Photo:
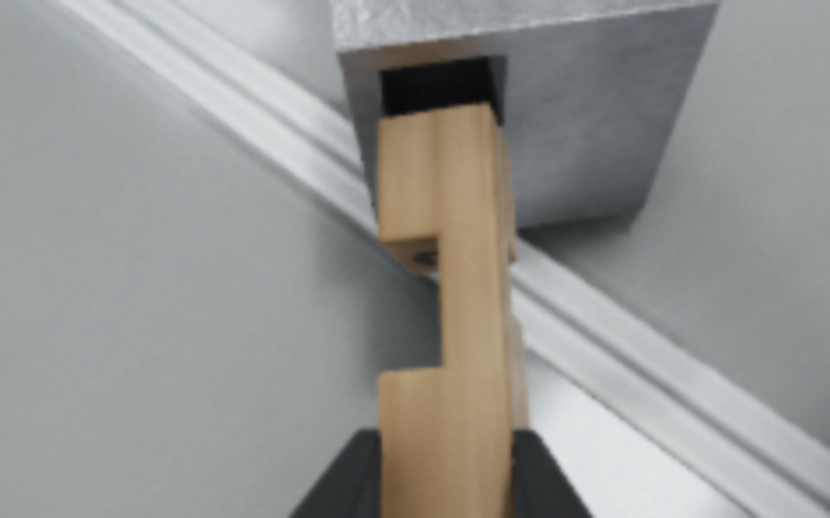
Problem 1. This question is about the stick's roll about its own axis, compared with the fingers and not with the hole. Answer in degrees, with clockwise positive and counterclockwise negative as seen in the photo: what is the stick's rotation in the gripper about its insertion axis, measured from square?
-13°
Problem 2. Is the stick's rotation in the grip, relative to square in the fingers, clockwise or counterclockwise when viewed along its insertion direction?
Counterclockwise
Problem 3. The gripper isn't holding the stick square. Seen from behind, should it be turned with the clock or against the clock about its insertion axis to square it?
It should be turned with the clock.
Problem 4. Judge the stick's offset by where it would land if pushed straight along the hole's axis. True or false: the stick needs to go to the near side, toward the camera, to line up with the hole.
True
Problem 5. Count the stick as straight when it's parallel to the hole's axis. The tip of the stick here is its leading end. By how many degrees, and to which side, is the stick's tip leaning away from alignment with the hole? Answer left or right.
7 degrees, right
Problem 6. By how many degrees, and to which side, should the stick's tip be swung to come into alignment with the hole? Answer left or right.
7 degrees, left
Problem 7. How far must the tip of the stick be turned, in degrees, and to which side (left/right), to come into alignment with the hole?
7 degrees, left
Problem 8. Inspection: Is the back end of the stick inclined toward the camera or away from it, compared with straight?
The back end is inclined 6° away from the camera.
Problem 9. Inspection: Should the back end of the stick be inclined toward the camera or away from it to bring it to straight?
The back end should be inclined 6° toward the camera.
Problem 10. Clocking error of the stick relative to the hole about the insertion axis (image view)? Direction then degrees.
CCW 13 deg
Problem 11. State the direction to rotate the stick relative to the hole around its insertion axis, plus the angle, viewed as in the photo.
clockwise, 13°
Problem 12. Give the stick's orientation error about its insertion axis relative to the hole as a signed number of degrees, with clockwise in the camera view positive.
-13°
